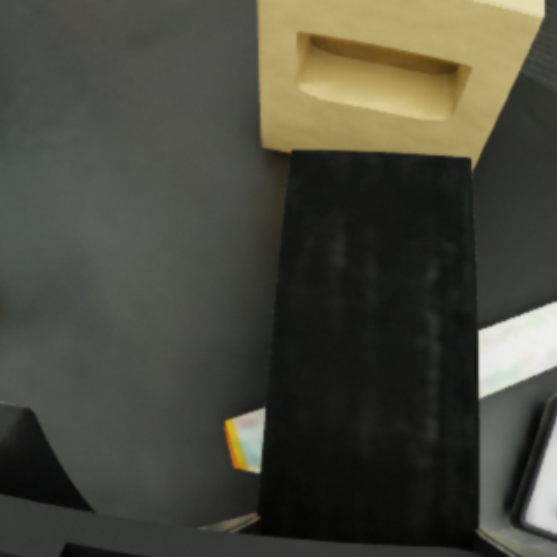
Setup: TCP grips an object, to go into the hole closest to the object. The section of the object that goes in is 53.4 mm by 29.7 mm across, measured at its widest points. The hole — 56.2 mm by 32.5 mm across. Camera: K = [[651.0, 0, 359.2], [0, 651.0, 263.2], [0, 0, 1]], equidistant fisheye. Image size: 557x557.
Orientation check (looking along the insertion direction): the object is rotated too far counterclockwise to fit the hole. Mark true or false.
True

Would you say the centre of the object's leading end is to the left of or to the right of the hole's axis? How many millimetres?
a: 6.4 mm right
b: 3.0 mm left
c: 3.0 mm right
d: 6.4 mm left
a

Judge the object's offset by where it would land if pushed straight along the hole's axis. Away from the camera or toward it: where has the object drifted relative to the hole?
Away from it

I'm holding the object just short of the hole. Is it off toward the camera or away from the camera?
It's off away from the camera.

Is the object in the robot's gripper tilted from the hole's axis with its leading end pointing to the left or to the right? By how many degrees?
Left, 7 degrees

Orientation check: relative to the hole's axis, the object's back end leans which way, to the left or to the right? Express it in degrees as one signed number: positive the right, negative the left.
7
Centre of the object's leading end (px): x=380, y=177
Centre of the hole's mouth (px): x=378, y=79
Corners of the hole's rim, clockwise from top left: x=297, y=30, x=473, y=65, x=450, y=125, x=294, y=94
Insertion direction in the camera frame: [0.16, -0.89, 0.42]
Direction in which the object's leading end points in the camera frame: [0.05, -0.90, 0.43]
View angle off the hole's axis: 49 degrees
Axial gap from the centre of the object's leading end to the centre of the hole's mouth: 33.7 mm
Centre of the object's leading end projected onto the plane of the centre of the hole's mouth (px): x=395, y=95
